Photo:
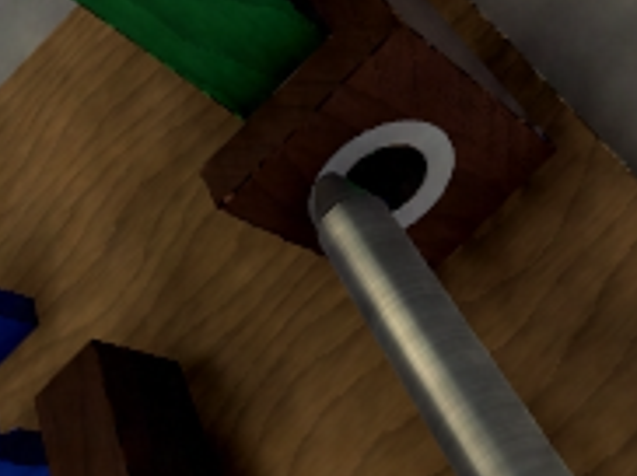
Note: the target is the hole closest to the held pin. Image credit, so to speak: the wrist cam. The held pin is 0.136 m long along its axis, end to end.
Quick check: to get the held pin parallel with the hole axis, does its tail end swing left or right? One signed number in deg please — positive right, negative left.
-1
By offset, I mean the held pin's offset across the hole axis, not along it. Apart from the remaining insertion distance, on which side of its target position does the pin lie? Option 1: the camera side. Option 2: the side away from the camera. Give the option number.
1
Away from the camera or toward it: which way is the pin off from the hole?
toward
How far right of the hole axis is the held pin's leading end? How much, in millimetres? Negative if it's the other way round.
-6.0
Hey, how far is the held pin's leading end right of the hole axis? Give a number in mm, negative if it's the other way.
-6.0
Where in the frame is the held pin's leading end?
x=326, y=182
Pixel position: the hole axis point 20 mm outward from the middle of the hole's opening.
x=454, y=290
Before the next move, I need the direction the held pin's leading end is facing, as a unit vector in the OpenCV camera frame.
[-0.52, -0.56, 0.64]
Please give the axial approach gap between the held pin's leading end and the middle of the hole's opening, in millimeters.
1.6 mm
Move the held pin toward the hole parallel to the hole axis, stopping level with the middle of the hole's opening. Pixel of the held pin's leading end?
x=321, y=174
